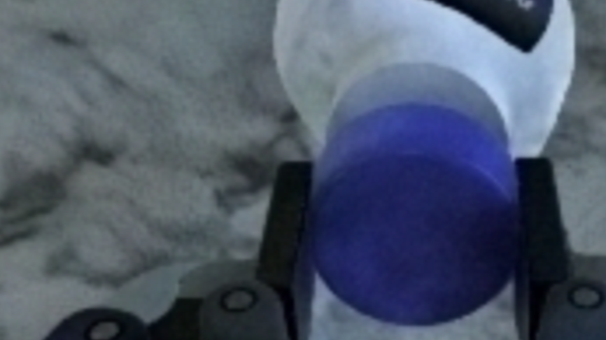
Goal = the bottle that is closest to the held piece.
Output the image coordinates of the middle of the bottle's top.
[416, 149]
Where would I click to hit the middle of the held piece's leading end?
[416, 195]
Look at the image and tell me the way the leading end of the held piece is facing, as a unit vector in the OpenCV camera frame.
[-0.02, -0.52, 0.85]
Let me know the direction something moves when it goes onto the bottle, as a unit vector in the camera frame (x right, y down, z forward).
[0.00, -0.44, 0.90]
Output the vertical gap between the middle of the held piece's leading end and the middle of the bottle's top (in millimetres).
7.1 mm
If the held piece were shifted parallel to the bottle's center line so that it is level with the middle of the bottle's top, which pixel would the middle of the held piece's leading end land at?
[417, 178]
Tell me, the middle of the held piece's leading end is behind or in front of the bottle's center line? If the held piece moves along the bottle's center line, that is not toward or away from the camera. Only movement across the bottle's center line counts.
behind
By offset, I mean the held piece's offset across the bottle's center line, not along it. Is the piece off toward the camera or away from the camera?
away from the camera
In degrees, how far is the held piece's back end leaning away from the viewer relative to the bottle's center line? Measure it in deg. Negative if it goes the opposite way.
5
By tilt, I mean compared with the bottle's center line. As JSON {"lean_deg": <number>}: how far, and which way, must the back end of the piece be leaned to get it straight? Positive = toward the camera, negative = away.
{"lean_deg": 5}
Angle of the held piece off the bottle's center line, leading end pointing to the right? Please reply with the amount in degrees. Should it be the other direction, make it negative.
-1
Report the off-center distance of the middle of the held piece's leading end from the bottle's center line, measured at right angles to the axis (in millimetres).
6.1 mm
